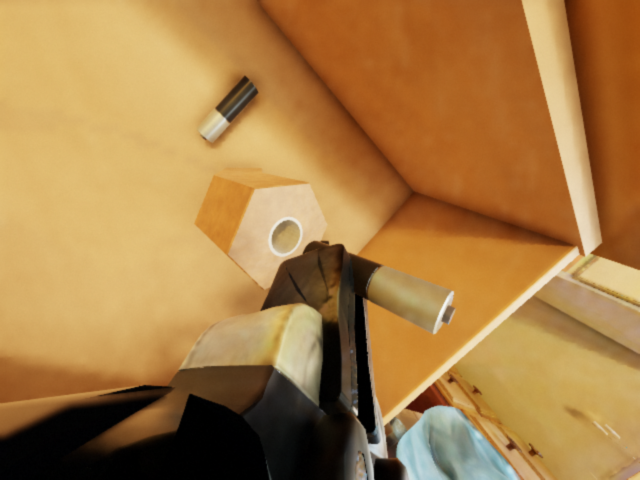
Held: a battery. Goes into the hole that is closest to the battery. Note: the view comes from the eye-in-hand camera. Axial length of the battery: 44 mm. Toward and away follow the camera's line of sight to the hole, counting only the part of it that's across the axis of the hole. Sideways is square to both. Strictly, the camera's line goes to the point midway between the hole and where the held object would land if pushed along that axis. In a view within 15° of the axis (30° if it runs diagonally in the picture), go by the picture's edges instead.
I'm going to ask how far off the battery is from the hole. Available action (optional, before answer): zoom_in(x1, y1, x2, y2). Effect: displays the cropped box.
zoom_in(180, 110, 450, 380)
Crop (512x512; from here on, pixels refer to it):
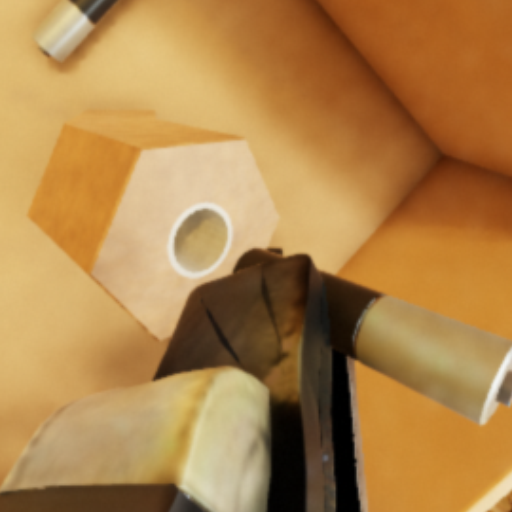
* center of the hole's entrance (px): (202, 241)
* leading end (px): (250, 273)
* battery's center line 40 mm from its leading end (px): (478, 376)
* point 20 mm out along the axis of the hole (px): (258, 271)
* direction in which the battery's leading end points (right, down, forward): [-0.71, -0.26, 0.66]
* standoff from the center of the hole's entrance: 23.5 mm
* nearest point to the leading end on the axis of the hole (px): (270, 277)
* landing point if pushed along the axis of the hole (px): (182, 236)

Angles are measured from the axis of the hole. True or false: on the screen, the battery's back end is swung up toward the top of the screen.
True

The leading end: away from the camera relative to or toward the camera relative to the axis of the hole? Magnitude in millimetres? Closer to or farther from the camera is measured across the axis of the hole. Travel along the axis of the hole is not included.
toward, 5.8 mm

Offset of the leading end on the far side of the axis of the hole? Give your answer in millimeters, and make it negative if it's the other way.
-5.8
